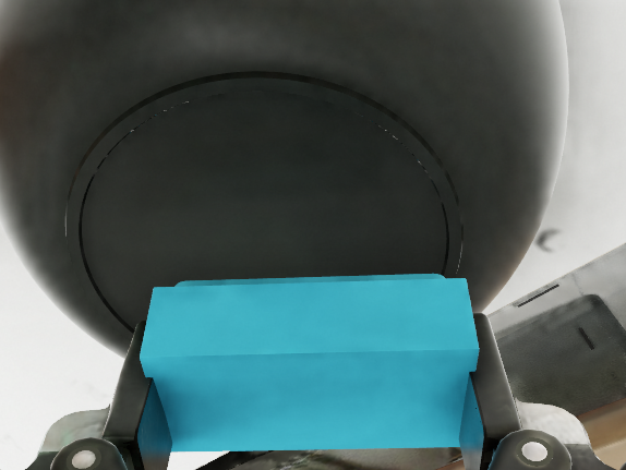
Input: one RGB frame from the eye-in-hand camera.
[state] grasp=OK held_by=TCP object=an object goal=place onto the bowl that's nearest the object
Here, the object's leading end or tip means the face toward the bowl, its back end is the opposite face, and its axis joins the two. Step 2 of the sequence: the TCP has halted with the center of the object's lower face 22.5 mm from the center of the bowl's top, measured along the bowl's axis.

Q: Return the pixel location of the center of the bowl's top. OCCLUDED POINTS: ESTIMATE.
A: (264,255)
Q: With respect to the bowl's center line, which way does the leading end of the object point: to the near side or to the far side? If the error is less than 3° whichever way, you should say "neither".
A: neither
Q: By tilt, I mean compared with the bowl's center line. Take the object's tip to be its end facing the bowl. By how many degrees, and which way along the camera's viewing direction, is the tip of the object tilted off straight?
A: 2.3° toward the camera
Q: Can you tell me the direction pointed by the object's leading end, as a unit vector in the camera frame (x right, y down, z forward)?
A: [0.02, -0.72, 0.69]
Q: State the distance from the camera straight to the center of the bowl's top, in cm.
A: 19.7 cm
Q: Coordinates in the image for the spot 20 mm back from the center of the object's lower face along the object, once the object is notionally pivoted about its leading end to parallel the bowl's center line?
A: (311,387)
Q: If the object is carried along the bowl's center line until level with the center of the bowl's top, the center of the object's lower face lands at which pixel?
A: (311,254)
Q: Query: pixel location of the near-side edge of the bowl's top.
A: (265,62)
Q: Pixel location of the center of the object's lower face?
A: (311,319)
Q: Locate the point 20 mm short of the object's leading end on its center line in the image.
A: (310,389)
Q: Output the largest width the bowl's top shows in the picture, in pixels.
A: 416 px
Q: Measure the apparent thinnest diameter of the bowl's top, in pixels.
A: 325 px
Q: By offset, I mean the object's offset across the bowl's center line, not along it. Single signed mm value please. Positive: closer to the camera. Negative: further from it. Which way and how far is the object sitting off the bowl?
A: 0.6
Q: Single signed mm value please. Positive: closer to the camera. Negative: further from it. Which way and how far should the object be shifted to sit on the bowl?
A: -0.6
